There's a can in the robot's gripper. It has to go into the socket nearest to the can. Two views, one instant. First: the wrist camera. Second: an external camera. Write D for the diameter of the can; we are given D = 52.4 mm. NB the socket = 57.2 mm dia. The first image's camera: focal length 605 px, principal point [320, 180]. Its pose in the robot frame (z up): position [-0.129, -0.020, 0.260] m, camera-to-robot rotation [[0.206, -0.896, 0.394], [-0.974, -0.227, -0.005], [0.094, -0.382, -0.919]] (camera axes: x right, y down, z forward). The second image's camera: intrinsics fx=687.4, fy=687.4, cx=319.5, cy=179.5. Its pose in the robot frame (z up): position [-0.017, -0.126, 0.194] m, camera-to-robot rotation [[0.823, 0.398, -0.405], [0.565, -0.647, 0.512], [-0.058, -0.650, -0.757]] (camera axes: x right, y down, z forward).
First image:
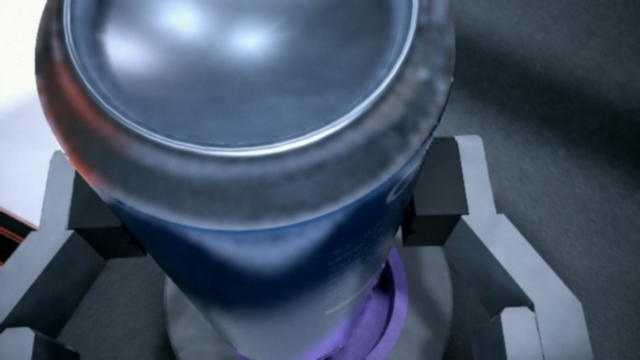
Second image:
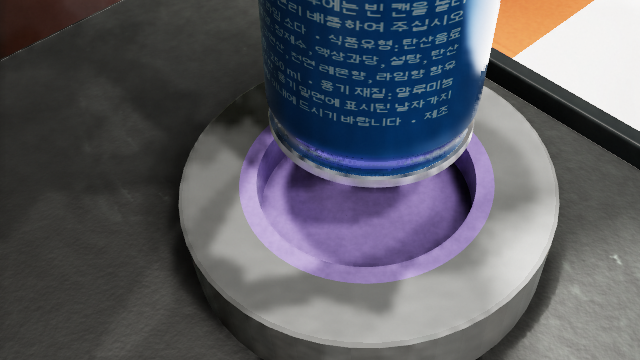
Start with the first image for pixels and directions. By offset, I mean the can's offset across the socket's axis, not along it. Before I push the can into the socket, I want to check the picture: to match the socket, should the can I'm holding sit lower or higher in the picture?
higher

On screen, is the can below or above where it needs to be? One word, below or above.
below

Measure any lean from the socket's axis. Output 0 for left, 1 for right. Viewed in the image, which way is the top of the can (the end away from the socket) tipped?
0

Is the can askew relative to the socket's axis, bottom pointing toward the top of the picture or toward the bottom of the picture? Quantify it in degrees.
1 deg down

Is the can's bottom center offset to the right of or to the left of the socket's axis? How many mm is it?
8.6 mm left

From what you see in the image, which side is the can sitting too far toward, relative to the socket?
The left

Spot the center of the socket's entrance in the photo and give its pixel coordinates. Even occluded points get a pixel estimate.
[311, 287]

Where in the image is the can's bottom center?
[288, 283]

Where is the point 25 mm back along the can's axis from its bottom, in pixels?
[284, 261]

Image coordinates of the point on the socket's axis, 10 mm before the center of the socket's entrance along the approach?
[314, 281]

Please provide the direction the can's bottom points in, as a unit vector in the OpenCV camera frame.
[-0.01, 0.40, 0.92]

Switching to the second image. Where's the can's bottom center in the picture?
[370, 116]

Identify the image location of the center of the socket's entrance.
[365, 175]

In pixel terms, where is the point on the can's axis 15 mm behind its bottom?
[373, 67]

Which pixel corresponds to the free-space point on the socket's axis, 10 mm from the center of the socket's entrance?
[364, 148]

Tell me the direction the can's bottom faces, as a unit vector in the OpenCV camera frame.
[0.01, 0.70, 0.71]

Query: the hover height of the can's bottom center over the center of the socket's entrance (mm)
13.1

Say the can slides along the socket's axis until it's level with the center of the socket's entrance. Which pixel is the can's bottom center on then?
[370, 151]

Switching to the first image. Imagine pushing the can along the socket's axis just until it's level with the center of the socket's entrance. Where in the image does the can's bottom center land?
[286, 291]
